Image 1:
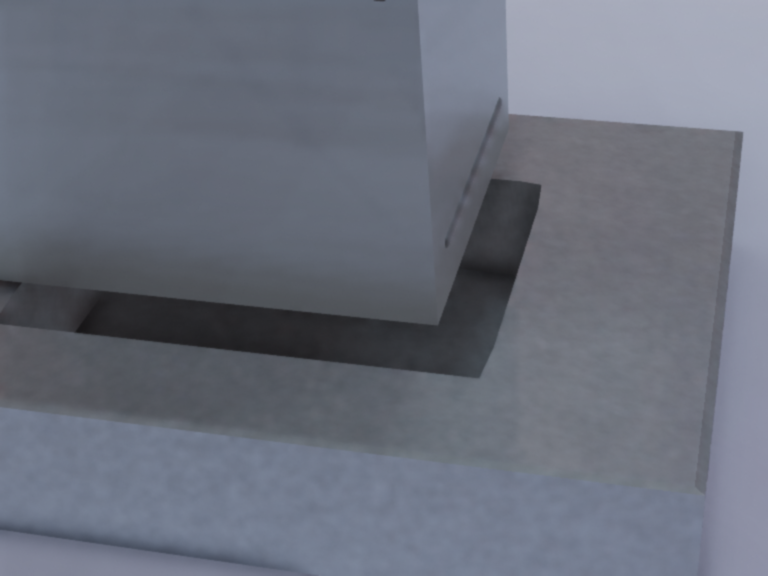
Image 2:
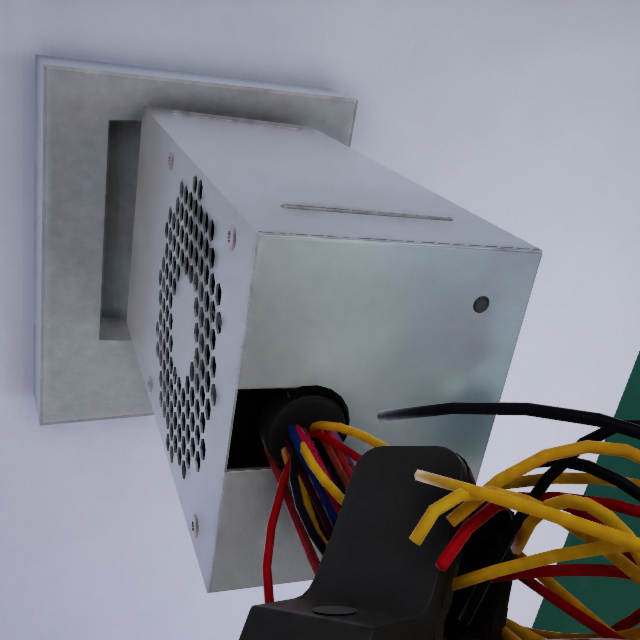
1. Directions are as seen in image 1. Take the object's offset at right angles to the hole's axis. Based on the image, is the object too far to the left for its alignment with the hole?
Yes

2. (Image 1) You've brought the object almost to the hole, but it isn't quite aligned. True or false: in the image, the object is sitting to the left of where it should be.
True

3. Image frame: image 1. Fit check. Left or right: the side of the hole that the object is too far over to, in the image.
Left

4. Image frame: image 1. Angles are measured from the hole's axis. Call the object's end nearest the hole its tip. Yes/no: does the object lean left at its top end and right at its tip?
yes

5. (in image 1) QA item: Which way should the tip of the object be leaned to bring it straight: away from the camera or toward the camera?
The tip should be leaned 4.2° toward the camera.

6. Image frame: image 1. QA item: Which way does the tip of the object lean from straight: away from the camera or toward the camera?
The tip leans 4.2° away from the camera.

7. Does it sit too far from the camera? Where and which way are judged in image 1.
Yes.

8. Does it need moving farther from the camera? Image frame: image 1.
No.
